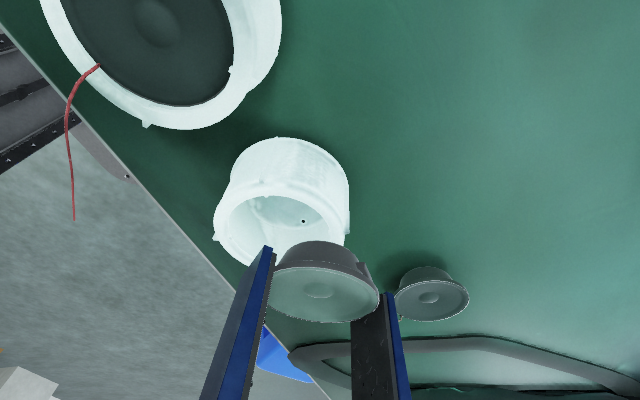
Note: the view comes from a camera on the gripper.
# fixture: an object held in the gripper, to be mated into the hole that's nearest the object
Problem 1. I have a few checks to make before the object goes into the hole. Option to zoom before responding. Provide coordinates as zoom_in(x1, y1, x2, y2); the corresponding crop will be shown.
zoom_in(160, 80, 480, 400)
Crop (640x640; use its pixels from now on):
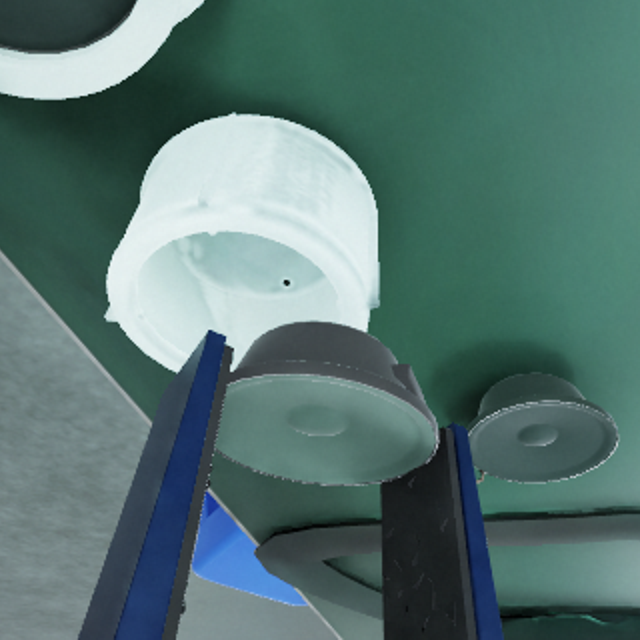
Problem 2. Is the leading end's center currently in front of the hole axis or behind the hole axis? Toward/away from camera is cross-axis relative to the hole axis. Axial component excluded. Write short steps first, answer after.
Leading end at (323, 358), hole at (237, 313)
Gap along the axis ≈ 7.8 mm
Pushed straight in, it lands at (325, 332)
Its miss has a component of 6.2 px away from the viewer
Scale that way ≈ 2.79 px/mm
Offset = 6.2 / 2.79 = 2.2 mm
=> behind
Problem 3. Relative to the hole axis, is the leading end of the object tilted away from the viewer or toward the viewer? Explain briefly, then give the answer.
If it were straight, the object would be seen about 51° from end-on
It's seen about 58° from end-on
Its back end leans 58 - 51 = 7° away from the viewer, so its leading end points toward the viewer
=> toward
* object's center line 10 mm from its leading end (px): (319, 396)
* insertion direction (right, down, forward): [0.07, -0.64, 0.77]
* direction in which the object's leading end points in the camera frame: [0.10, -0.72, 0.68]
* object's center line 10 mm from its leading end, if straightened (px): (320, 393)
